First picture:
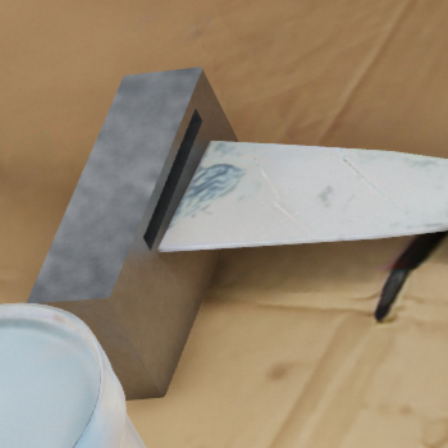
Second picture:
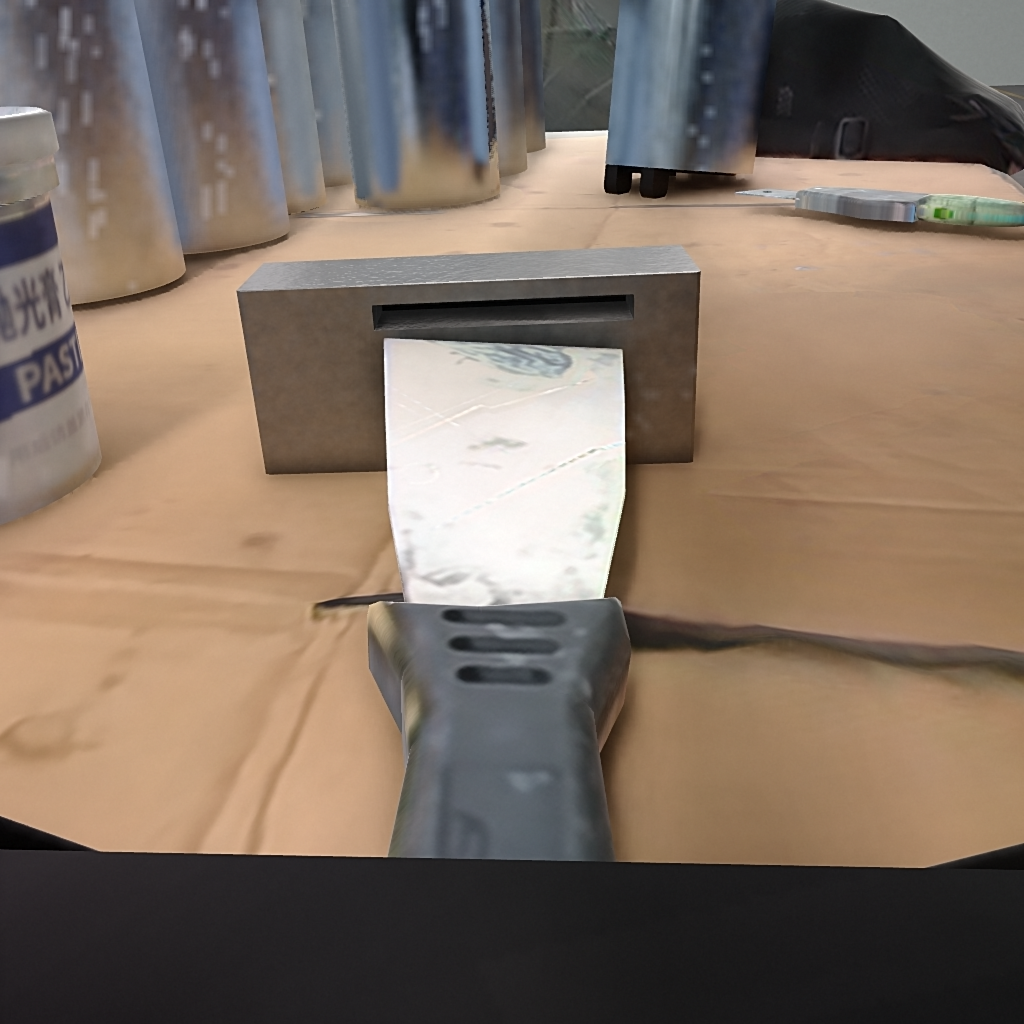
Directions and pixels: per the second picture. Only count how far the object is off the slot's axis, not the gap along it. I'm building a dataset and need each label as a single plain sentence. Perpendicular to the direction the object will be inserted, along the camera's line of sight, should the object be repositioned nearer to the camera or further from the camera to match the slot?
It should be repositioned nearer to the camera.
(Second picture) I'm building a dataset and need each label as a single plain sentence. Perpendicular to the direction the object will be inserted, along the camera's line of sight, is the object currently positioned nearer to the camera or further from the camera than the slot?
It is positioned further from the camera.
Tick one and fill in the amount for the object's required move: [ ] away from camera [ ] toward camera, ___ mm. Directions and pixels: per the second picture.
Toward camera, 6.9 mm
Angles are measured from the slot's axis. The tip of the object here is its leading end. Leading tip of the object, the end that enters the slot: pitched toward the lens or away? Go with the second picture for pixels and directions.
Toward the lens
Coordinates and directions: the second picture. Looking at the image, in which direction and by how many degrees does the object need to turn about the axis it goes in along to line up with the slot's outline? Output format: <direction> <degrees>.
counterclockwise 5
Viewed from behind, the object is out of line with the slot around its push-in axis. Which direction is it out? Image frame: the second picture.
Clockwise
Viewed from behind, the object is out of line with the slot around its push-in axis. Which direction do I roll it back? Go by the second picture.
Counterclockwise
